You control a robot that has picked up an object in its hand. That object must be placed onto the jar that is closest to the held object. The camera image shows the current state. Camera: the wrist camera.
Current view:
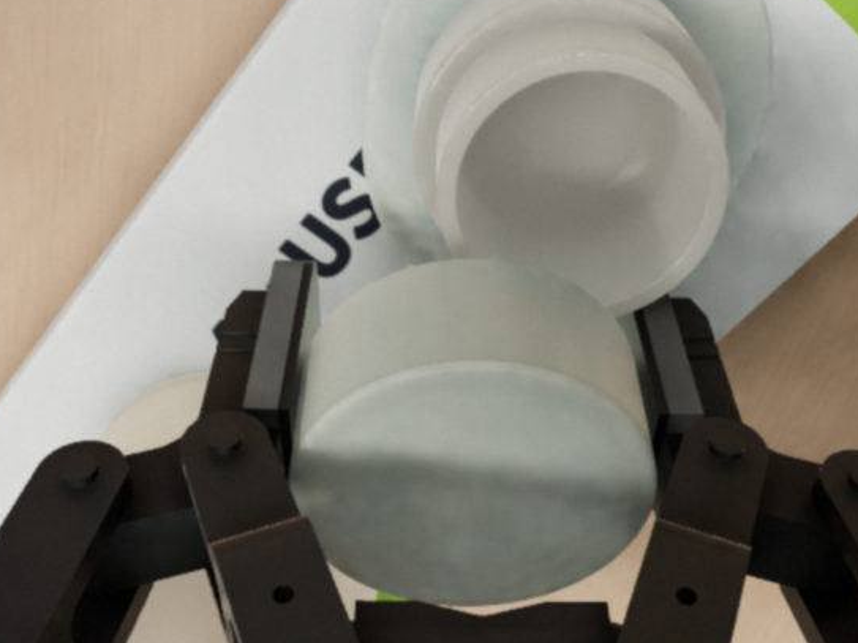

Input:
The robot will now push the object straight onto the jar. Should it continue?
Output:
No. Swing the object's back end 10 degrees closer to the camera, pivoting on its leading end. Move the object 21.5 mm right and 28.2 mm closer to the camera. Then slide it straight on.
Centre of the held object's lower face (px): (469, 391)
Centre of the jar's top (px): (582, 197)
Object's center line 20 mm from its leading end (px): (472, 485)
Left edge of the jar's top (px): (436, 218)
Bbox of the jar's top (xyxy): [436, 51, 730, 323]
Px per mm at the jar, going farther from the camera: 6.1
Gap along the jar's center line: 5.5 mm
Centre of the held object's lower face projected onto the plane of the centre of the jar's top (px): (468, 372)
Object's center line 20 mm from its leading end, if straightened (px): (472, 467)
